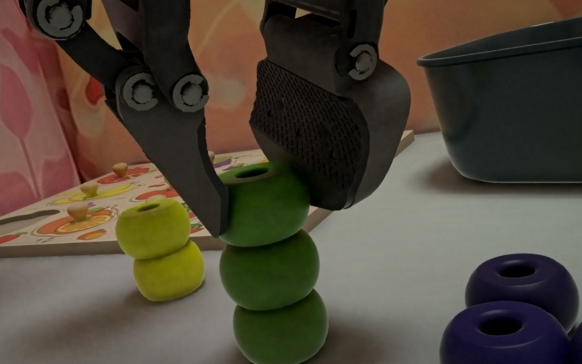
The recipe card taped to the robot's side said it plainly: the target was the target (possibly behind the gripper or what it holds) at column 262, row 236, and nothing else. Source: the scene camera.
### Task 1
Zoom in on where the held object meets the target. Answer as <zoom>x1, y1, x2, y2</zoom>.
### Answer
<zoom>200, 140, 340, 280</zoom>
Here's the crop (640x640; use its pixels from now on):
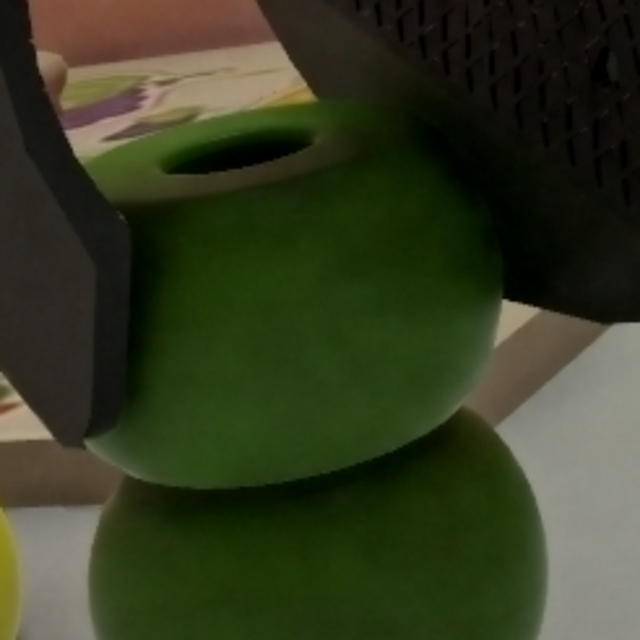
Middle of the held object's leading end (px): [292, 422]
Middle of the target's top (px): [287, 443]
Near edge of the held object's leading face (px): [307, 487]
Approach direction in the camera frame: [0.21, 0.95, 0.22]
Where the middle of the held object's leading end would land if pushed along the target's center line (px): [298, 449]
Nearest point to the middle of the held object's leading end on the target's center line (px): [281, 416]
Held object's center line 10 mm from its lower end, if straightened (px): [259, 278]

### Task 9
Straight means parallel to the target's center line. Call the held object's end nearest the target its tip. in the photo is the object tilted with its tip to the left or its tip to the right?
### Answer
left

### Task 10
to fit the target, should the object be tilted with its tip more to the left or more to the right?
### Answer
right

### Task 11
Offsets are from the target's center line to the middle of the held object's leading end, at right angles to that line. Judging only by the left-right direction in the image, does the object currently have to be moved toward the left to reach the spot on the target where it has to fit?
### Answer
Yes

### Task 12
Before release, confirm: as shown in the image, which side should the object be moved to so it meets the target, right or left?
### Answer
Left

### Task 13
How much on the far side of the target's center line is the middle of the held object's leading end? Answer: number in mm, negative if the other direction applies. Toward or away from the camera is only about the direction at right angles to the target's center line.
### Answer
-2.0

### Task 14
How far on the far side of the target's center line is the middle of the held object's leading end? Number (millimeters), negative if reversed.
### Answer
-2.0

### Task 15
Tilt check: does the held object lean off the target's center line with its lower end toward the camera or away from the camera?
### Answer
Away
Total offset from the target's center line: 2.1 mm
